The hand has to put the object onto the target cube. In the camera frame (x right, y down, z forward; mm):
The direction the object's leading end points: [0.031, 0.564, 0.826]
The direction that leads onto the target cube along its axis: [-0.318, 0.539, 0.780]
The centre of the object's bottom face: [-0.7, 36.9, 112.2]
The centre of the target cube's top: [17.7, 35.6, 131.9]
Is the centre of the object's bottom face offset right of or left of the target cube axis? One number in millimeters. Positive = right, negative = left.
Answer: -22.3
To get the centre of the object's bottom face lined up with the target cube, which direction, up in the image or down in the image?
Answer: Up
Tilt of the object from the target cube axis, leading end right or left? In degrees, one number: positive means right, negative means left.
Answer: 20.3
